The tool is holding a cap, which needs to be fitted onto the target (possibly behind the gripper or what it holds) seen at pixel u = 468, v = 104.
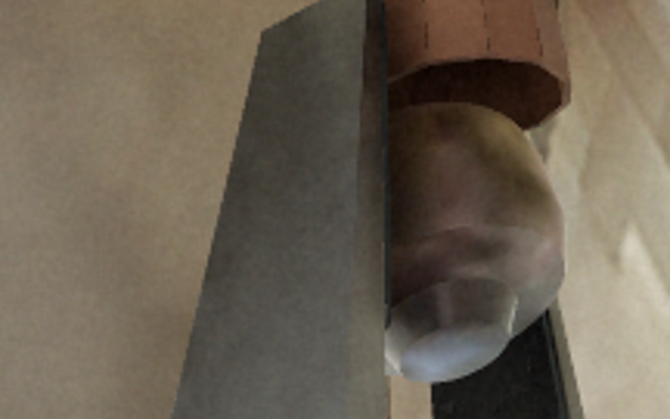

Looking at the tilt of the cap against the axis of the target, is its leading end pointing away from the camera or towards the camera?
Away
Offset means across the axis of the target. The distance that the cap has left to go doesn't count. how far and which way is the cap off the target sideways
9.8 mm left
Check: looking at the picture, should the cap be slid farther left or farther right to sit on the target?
Farther right
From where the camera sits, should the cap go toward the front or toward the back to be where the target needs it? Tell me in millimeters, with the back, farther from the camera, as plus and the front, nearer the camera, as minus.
-6.7 mm
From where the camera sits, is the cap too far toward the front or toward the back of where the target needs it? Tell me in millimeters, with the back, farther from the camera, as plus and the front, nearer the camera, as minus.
+6.7 mm
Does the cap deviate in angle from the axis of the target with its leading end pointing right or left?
Left
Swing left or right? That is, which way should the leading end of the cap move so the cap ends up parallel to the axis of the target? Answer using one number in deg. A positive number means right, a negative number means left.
9
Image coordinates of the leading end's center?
[417, 186]
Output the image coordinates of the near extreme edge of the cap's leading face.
[402, 106]
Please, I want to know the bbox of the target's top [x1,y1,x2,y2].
[363, 53, 572, 145]
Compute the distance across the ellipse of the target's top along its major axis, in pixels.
210 px
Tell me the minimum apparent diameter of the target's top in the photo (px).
89 px
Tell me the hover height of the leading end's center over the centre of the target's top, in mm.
10.7 mm
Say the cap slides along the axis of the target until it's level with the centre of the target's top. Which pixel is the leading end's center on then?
[414, 125]
